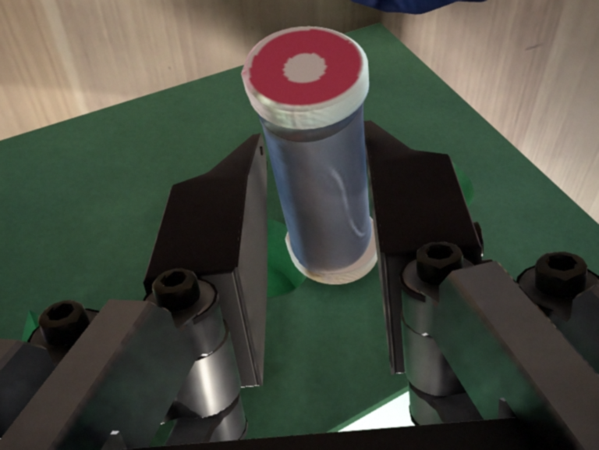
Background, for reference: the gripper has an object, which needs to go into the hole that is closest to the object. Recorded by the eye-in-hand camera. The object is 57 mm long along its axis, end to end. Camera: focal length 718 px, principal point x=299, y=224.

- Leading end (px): x=333, y=248
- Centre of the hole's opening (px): x=261, y=256
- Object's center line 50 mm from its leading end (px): x=316, y=88
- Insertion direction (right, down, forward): [-0.08, 0.64, 0.77]
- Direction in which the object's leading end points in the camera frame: [0.10, 0.57, 0.82]
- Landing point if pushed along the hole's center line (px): x=328, y=273
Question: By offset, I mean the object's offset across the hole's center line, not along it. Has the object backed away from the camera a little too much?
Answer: No
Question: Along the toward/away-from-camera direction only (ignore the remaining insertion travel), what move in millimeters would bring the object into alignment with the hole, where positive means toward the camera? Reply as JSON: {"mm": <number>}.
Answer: {"mm": -2.3}
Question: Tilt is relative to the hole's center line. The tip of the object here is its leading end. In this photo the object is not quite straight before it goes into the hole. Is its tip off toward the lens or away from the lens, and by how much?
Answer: Away from the lens, 6.2°
